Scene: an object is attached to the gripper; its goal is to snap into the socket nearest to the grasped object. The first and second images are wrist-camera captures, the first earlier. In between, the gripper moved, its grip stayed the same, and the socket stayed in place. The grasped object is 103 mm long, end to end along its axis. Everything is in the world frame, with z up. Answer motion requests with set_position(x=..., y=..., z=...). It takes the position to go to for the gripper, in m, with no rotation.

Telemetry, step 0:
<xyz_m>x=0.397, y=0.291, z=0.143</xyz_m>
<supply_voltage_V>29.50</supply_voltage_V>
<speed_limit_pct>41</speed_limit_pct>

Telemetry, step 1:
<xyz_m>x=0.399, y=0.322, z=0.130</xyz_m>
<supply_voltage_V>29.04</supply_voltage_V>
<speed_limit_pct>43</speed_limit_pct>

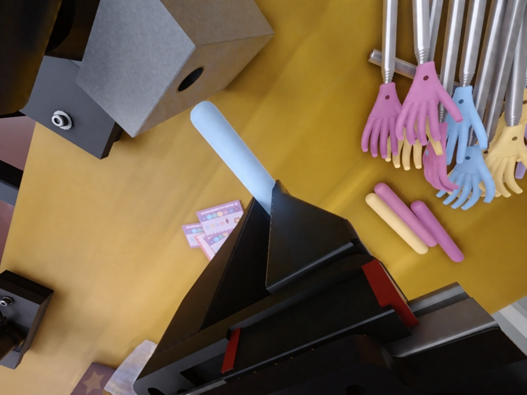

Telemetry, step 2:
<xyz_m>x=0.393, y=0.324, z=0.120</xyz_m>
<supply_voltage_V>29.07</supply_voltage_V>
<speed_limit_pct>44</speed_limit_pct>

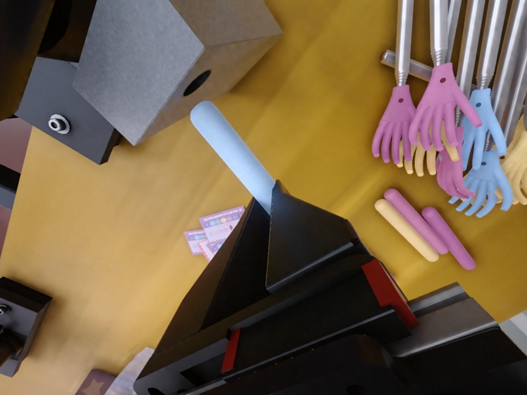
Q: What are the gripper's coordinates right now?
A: x=0.393, y=0.324, z=0.120

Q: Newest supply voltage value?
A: 29.07 V
